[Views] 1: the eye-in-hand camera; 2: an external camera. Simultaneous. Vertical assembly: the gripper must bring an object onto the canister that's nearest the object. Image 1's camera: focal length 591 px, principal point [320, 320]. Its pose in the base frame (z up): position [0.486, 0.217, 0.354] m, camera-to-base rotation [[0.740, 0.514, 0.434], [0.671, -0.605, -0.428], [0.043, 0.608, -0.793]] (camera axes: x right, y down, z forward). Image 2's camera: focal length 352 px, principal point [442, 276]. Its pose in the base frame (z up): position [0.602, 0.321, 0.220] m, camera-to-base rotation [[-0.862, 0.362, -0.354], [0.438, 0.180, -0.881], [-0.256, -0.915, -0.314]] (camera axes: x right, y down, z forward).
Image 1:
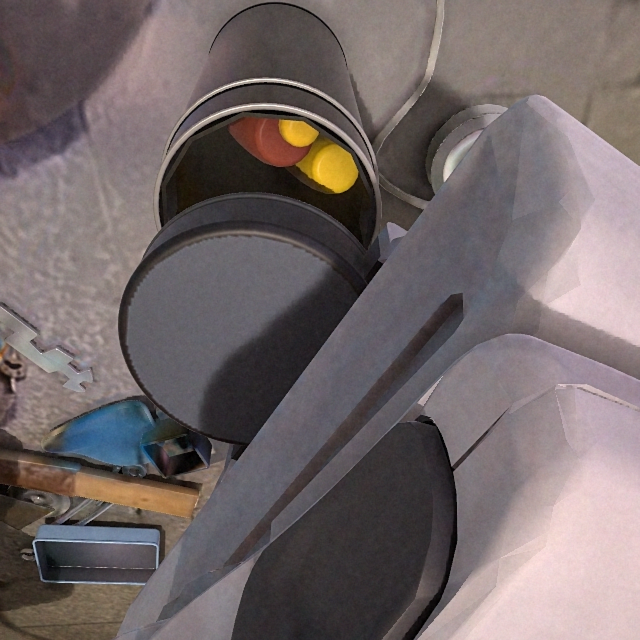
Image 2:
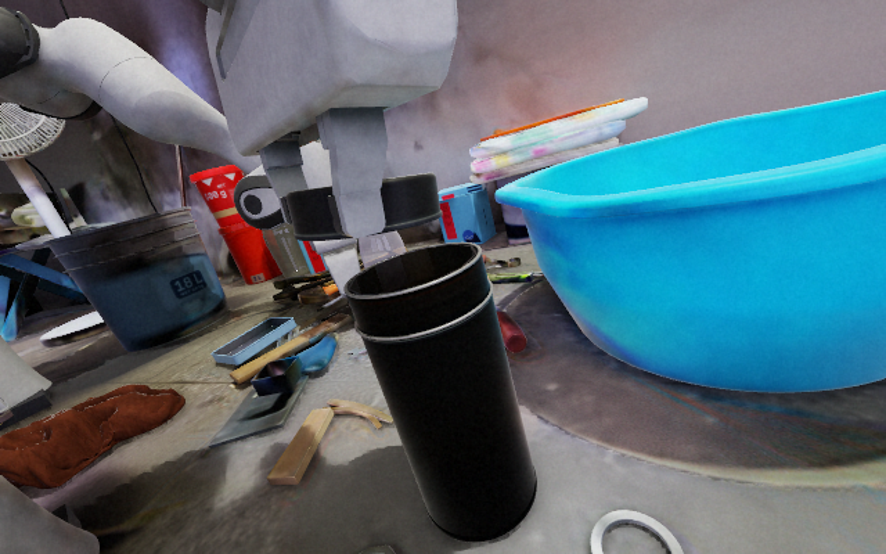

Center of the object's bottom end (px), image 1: [260, 310]
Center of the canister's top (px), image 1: [268, 219]
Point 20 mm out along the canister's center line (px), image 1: [267, 248]
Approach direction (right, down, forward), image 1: [-0.04, -0.61, 0.79]
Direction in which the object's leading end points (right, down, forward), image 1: [0.04, -0.52, 0.85]
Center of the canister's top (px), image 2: [412, 265]
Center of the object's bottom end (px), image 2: [370, 224]
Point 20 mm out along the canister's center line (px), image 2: [401, 231]
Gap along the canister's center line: 2.66 cm
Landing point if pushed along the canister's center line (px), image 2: [385, 267]
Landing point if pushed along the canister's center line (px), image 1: [262, 268]
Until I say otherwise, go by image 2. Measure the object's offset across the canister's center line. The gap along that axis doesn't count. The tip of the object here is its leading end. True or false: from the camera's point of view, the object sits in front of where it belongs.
False
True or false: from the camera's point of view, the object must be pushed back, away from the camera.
False
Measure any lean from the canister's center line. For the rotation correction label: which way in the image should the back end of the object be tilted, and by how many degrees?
Left, 8°
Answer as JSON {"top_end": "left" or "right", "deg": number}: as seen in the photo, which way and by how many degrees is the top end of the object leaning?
{"top_end": "right", "deg": 8}
